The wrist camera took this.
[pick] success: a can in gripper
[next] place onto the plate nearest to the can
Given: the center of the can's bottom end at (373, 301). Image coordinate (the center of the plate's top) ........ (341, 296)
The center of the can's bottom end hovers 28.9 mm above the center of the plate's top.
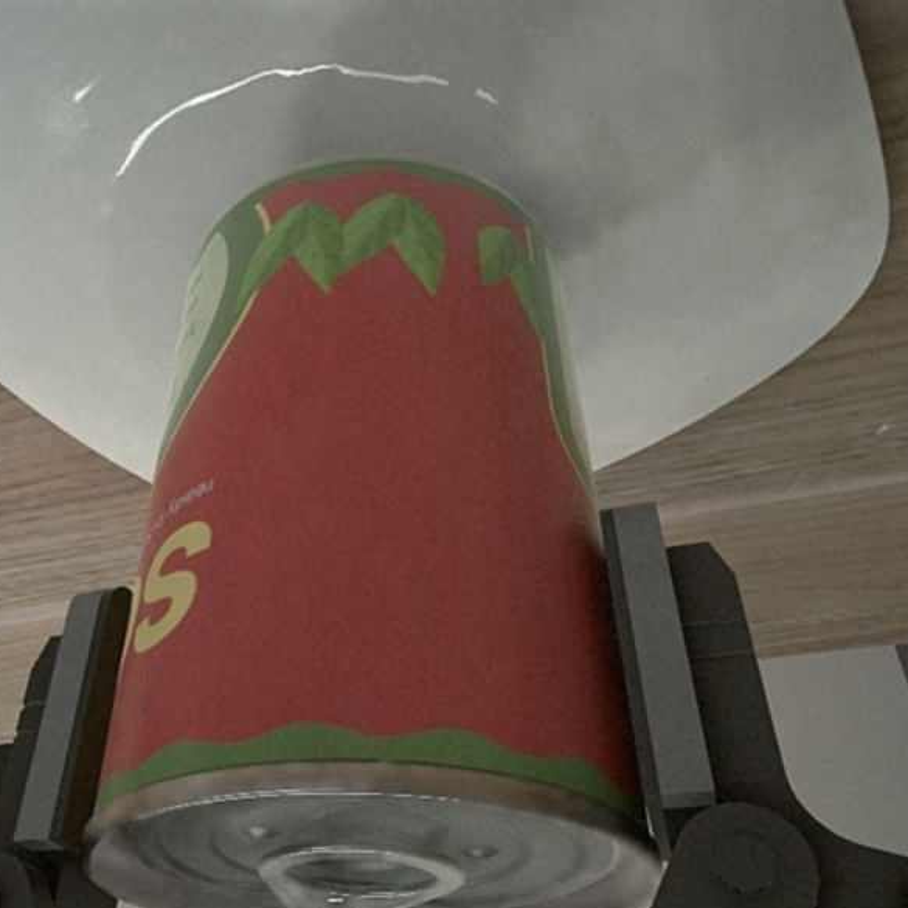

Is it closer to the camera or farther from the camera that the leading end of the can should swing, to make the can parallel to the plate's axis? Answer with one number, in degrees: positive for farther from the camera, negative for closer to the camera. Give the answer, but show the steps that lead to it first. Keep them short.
Leading end at (373, 301)
50 mm back along its center line: (370, 529)
If it were straight, that would be at (364, 523)
The difference has a component of 5.0 px farther from the camera
At about 3.88 px/mm, that's 5.0 / 3.88 = 1.3 mm
Its rear end leans asin(1.3 / 50) = 1° that way, so its leading end points closer to the camera
Answer: 1

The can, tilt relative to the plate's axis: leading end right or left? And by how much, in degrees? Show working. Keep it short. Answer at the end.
Leading end at (373, 301)
50 mm back along its center line: (370, 529)
If it were straight, that would be at (364, 523)
The difference has a component of 6.3 px right
At about 6.64 px/mm, that's 6.3 / 6.64 = 0.9 mm
Its rear end leans asin(0.9 / 50) = 1° that way, so its leading end points left
Answer: Left, 1 deg

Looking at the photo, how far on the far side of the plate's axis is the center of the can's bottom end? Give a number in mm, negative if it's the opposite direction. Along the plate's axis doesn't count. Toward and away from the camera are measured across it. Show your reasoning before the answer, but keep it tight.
Leading end at (373, 301), plate at (341, 296)
Gap along the axis ≈ 28.9 mm
Pushed straight on, it lands at (376, 204)
Its miss has a component of 93.1 px closer to the camera
Scale that way ≈ 3.85 px/mm
Offset = 93.1 / 3.85 = 24.2 mm
Answer: -24.2

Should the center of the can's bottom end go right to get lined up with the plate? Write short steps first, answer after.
Leading end at (373, 301), plate at (341, 296)
Gap along the axis ≈ 28.9 mm
Pushed straight on, it lands at (376, 204)
Its miss has a component of 30.6 px right
Scale that way ≈ 4.76 px/mm
Offset = 30.6 / 4.76 = 6.4 mm
Answer: No

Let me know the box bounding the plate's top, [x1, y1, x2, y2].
[82, 40, 607, 463]

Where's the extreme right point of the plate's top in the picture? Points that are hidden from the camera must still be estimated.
(606, 308)

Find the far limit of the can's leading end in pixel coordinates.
(364, 416)

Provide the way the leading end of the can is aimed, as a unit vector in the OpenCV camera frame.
[0.05, -0.81, 0.59]
